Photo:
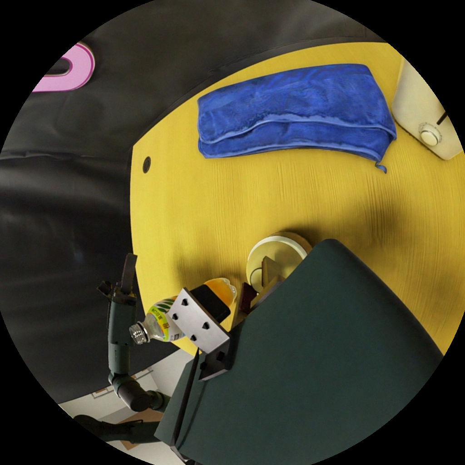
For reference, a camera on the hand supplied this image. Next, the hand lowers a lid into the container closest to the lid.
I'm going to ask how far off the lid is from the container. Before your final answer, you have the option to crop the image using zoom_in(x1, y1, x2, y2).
zoom_in(230, 220, 360, 350)
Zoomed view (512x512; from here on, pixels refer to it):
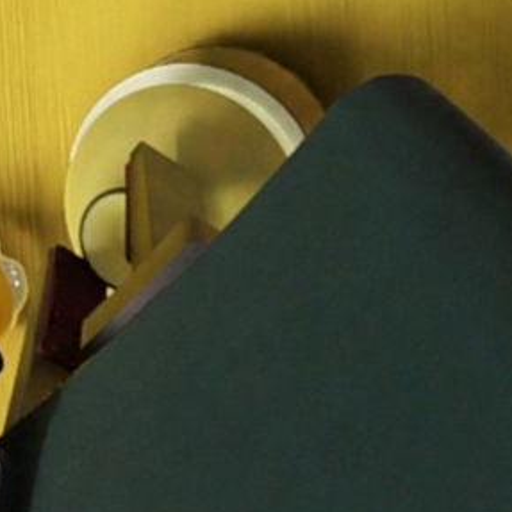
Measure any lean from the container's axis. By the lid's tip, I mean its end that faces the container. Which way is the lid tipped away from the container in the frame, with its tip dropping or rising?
dropping
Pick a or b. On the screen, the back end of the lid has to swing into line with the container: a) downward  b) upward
a
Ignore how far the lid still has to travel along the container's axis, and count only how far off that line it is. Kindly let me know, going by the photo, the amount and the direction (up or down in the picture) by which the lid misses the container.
Up, 4.8 mm
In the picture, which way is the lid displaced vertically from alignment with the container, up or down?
Up
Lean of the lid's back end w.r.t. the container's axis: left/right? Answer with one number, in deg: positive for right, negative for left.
-4
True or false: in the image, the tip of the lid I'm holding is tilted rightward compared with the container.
True
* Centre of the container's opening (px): [187, 199]
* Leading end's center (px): [176, 213]
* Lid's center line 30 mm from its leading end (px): [127, 241]
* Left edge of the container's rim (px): [71, 181]
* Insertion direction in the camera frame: [0.56, -0.08, 0.83]
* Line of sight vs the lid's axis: 28°
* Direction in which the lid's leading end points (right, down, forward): [0.62, -0.02, 0.79]
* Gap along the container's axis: 27.2 mm
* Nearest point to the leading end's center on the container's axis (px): [156, 225]
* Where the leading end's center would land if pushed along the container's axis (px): [205, 188]
